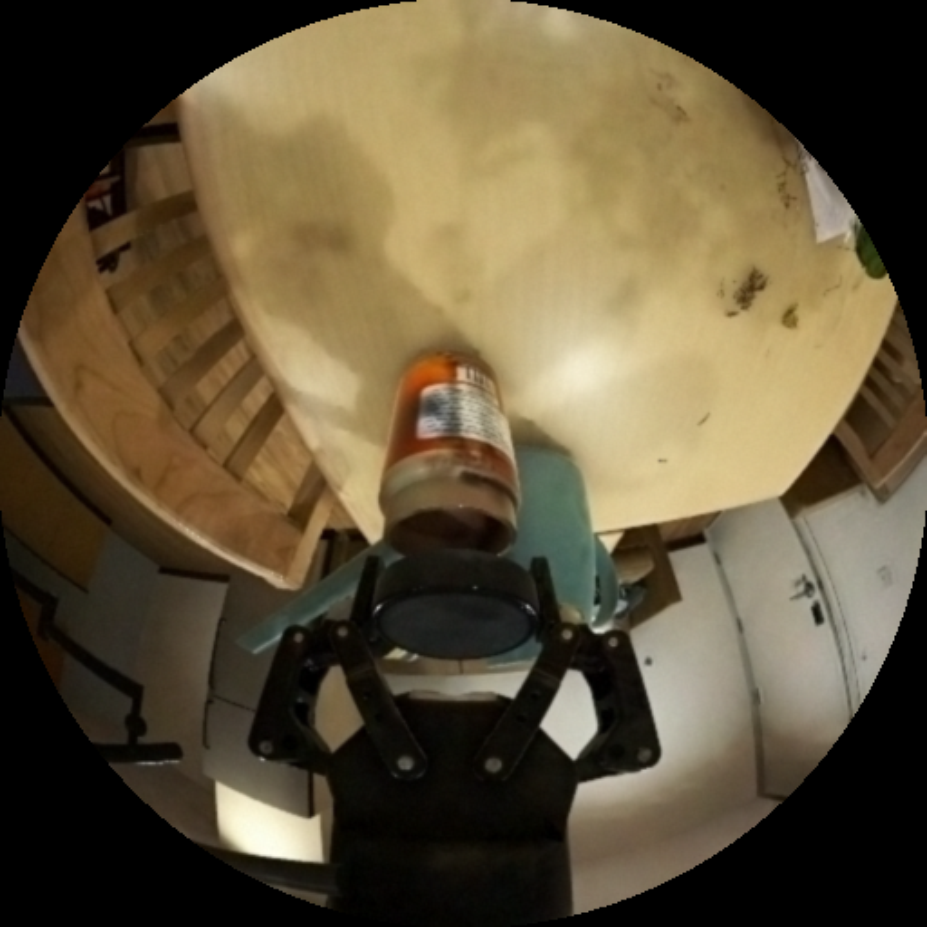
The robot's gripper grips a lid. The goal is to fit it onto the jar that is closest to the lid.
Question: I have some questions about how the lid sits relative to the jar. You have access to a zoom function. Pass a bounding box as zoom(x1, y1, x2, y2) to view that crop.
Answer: zoom(360, 430, 590, 660)
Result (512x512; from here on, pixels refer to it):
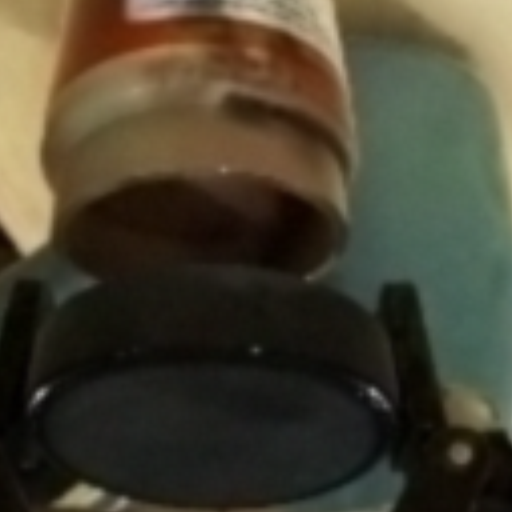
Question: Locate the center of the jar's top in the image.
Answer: (199, 251)
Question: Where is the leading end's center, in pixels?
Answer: (212, 375)
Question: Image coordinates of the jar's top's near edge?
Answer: (197, 168)
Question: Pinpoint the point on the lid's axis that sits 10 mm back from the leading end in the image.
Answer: (211, 416)
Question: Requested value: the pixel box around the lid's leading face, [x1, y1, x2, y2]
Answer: [35, 262, 391, 449]
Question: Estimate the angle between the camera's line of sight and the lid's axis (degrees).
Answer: 59°
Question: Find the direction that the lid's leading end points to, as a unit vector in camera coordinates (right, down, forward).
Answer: [0.00, -0.56, 0.83]
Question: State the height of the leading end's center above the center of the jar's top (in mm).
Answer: 28.0 mm
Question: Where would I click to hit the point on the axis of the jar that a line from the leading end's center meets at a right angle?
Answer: (201, 370)
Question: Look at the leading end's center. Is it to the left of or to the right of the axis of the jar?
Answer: right
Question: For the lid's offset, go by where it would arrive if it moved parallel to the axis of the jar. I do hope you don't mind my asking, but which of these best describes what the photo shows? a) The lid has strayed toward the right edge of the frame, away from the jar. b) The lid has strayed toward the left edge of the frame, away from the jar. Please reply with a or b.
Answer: a
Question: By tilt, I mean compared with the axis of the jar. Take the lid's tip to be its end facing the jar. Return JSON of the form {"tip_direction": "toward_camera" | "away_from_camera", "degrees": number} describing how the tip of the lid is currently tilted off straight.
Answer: {"tip_direction": "away_from_camera", "degrees": 15}
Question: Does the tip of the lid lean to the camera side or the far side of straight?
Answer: It leans to the far side, by 15°.
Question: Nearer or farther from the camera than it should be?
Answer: farther
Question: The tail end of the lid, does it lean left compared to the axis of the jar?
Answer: yes
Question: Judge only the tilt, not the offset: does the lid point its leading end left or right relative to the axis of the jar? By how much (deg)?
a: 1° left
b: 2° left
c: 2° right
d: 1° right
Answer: c
